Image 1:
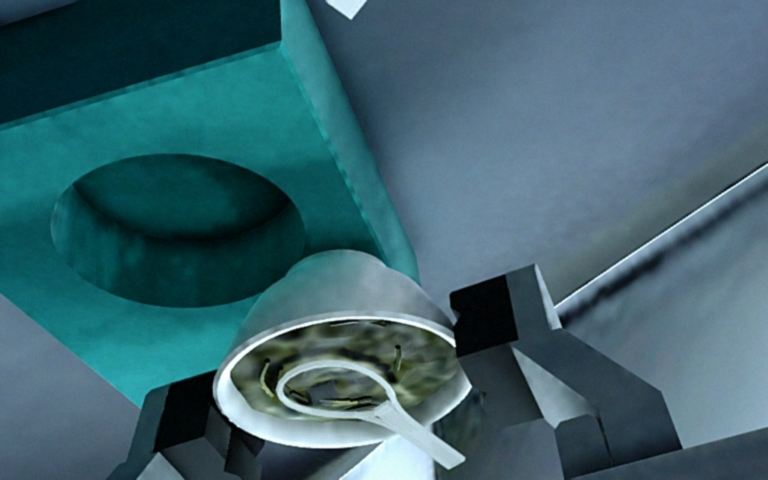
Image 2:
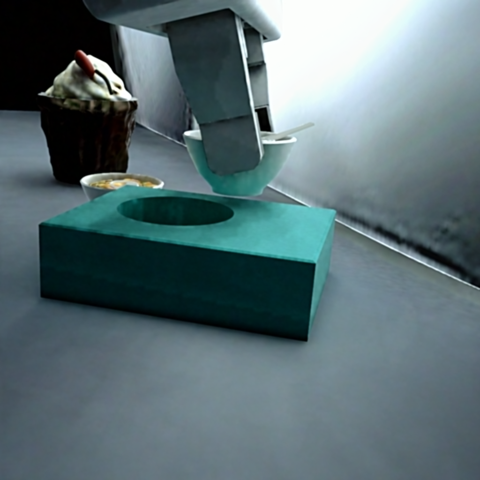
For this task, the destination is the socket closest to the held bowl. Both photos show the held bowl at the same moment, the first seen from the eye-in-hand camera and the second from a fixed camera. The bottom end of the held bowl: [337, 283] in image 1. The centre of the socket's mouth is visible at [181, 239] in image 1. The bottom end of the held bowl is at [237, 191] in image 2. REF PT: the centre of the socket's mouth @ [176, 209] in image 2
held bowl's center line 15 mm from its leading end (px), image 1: [343, 354]
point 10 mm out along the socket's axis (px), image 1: [178, 287]
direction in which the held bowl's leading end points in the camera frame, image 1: [-0.11, -0.76, 0.64]
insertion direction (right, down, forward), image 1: [-0.10, -0.78, 0.61]
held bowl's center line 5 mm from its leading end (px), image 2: [237, 178]
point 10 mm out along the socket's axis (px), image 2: [177, 182]
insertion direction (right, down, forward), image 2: [-0.07, 0.96, 0.29]
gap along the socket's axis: 4.5 mm
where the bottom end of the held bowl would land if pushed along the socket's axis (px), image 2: [236, 202]
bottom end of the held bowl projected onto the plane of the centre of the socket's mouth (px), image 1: [335, 263]
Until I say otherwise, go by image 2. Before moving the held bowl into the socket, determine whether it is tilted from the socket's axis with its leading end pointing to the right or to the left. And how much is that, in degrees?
1 deg right
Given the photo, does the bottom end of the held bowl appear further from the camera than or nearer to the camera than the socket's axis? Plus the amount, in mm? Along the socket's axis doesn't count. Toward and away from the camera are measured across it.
16.7 mm further
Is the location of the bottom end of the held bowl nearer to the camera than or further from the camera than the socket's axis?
further
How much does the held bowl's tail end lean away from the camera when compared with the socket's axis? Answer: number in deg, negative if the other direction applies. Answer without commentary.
1
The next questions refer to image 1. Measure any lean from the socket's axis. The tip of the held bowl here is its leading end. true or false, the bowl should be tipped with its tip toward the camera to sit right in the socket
true
